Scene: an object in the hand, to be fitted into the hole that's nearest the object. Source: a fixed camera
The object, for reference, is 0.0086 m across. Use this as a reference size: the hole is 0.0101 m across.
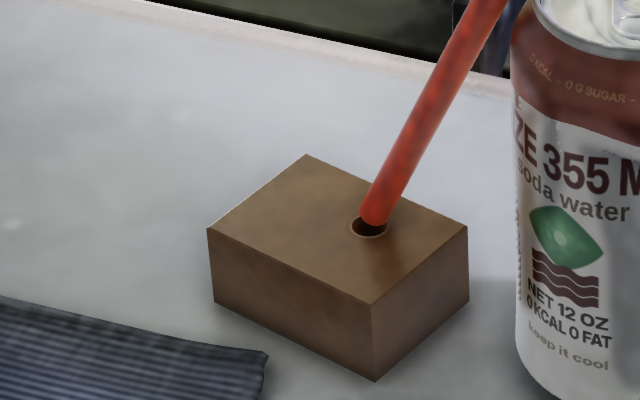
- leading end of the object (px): (373, 214)
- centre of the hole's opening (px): (369, 225)
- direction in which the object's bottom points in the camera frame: [-0.31, 0.60, 0.74]
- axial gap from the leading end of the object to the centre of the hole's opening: 1.7 mm
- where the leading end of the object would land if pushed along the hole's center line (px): (373, 219)
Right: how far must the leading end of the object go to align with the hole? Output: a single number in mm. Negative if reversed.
-1.2
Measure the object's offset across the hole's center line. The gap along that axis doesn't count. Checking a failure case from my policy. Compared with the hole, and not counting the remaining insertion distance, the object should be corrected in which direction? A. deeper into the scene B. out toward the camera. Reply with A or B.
B
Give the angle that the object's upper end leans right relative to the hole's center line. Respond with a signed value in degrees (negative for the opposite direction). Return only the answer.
21
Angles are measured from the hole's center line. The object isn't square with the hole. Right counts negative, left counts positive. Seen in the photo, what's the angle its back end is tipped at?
-21°
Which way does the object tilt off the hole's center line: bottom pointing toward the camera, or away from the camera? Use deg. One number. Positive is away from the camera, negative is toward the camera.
14
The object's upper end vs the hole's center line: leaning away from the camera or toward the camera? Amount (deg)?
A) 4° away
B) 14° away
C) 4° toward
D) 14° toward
D
